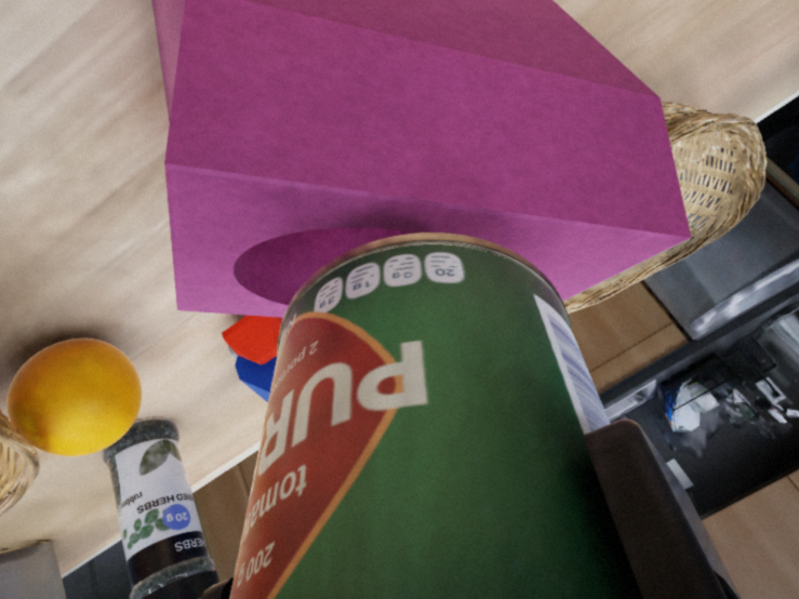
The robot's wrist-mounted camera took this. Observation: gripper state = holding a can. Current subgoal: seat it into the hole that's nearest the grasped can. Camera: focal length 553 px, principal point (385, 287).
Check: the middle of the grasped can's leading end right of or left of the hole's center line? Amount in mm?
right, 17 mm

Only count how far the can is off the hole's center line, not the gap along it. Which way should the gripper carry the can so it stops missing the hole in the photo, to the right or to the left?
It should carry it to the left.

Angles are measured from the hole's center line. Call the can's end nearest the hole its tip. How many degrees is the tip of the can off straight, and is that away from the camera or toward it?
33°, away from the camera

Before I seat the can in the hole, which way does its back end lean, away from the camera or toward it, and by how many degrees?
Toward the camera, by 33 degrees.

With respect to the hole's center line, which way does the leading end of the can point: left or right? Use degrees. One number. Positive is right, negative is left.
0

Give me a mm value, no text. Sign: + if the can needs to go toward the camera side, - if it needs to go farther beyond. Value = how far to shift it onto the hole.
-28

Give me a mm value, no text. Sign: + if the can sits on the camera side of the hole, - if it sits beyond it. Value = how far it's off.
28
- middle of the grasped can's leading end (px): (423, 353)
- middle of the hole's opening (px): (354, 278)
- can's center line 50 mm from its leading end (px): (444, 573)
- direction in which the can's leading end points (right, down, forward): [-0.02, -0.61, 0.79]
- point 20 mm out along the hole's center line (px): (354, 344)
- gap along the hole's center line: 29 mm
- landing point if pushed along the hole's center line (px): (417, 237)
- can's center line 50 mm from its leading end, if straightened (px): (434, 596)
